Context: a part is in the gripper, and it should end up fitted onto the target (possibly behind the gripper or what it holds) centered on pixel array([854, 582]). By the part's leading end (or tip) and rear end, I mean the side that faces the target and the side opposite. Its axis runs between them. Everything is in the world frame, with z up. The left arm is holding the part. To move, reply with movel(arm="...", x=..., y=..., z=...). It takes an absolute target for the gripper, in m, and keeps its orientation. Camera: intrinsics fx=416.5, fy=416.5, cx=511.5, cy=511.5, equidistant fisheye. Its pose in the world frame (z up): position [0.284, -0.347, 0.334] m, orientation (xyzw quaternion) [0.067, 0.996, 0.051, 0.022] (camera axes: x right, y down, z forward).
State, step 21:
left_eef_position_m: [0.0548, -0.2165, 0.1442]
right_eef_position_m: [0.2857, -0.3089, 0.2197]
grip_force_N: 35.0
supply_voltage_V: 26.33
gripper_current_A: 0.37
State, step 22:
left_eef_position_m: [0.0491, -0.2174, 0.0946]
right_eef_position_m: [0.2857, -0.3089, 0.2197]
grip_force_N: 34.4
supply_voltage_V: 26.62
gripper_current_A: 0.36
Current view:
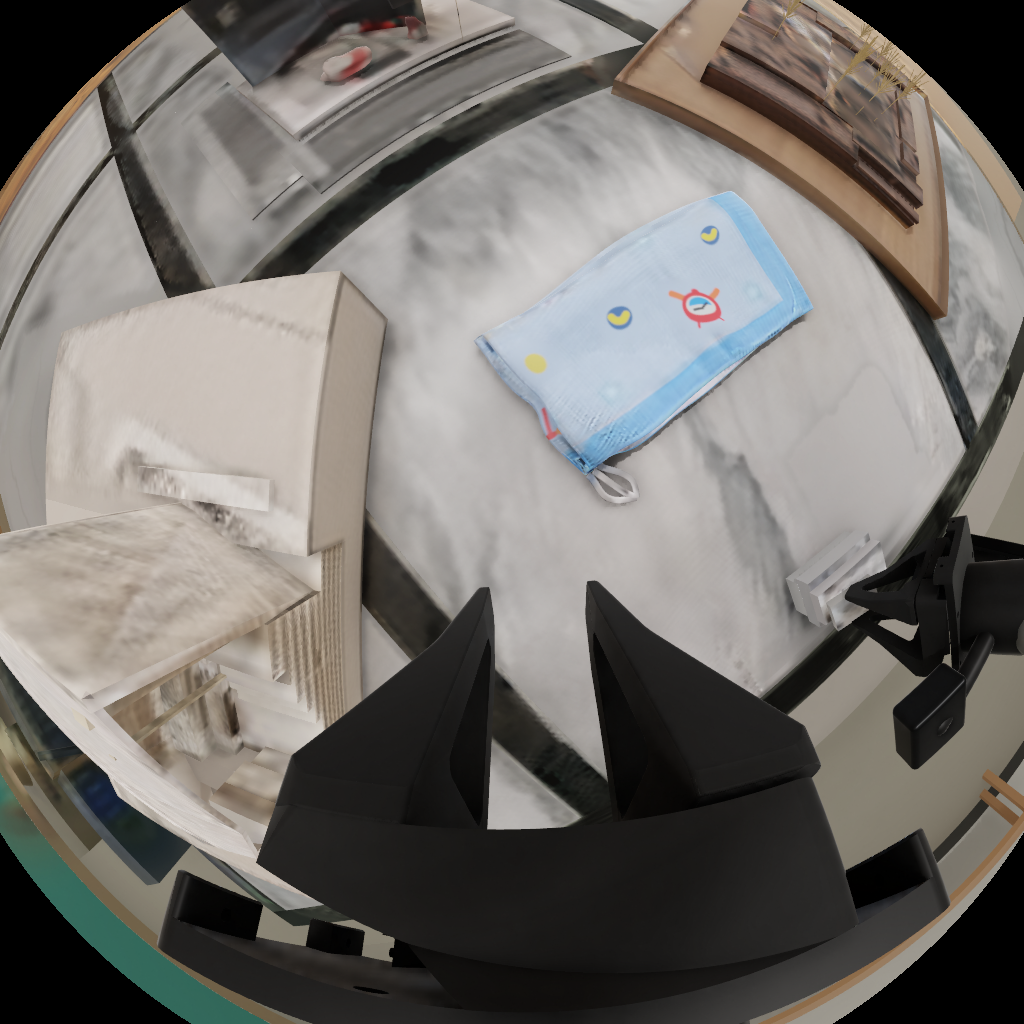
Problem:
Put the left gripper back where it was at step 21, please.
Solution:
movel(arm="left", x=0.0548, y=-0.2165, z=0.1442)
